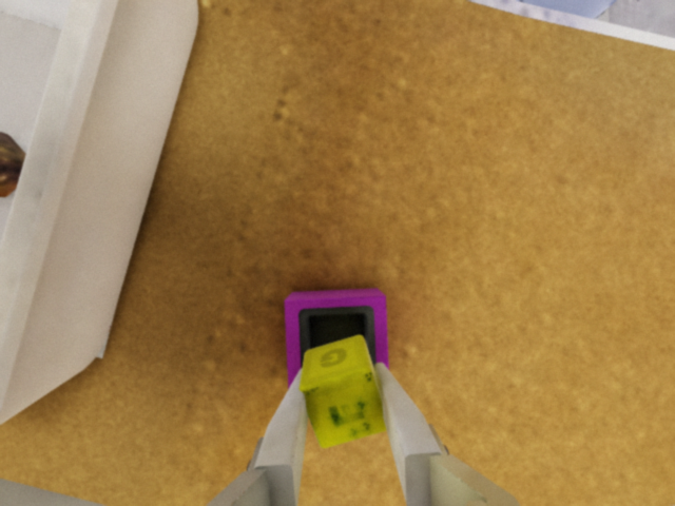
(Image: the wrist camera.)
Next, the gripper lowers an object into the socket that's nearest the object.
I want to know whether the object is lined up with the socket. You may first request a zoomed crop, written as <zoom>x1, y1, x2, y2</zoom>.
<zoom>270, 290, 450, 470</zoom>
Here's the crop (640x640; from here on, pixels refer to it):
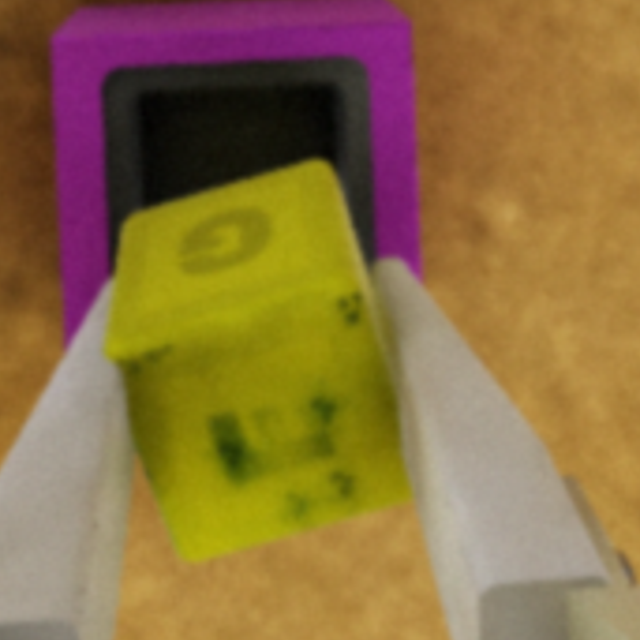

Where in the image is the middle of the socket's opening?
[240, 194]

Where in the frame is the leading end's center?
[255, 273]

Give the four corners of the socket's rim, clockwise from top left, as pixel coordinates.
[126, 90], [344, 80], [353, 297], [136, 308]

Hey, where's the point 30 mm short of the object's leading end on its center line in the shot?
[263, 399]

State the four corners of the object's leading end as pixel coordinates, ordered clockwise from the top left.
[121, 212], [326, 151], [384, 333], [187, 390]

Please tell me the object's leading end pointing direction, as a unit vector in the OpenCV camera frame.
[-0.03, -0.20, 0.98]

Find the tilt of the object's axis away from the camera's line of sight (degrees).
33°

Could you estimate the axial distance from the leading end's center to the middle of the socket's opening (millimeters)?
19.4 mm

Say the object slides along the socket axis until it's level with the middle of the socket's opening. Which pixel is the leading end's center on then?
[252, 231]

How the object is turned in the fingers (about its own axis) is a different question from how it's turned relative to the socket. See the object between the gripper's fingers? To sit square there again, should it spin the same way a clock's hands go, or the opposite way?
It should spin the same way as a clock's hands, by 14°.

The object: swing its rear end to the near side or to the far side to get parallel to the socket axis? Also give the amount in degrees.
Near side, 11°

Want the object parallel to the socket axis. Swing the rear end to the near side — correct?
Yes

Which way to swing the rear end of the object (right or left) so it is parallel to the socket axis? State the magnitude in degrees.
0°

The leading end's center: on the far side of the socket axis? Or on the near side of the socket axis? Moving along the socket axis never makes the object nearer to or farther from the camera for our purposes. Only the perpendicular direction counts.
Far side

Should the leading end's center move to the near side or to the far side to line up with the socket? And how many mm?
Near side, 7.1 mm

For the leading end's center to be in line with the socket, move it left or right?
Left

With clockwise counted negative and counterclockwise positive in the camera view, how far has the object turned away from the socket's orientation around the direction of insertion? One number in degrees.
+15°

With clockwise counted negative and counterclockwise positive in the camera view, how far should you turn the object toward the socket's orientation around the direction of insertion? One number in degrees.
-15°

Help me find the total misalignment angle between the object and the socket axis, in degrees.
11°
